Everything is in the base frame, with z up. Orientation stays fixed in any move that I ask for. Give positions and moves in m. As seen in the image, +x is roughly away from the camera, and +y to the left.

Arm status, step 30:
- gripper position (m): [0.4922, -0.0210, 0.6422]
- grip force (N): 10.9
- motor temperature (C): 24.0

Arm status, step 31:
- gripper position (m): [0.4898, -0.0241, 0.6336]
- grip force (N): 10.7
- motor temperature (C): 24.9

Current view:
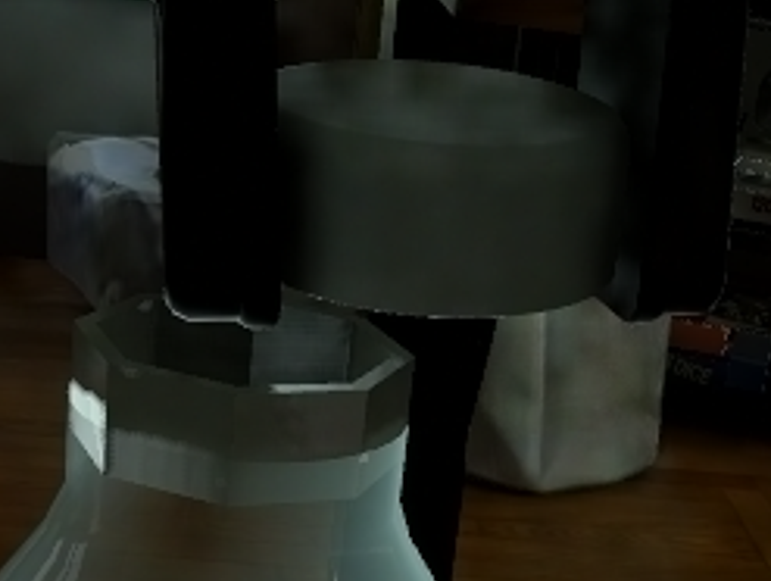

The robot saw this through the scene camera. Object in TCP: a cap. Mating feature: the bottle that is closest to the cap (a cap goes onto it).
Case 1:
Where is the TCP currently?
[0.4898, -0.0241, 0.6336]
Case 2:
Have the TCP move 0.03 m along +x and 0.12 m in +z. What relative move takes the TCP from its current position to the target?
[0.0300, 0.0000, 0.1200]
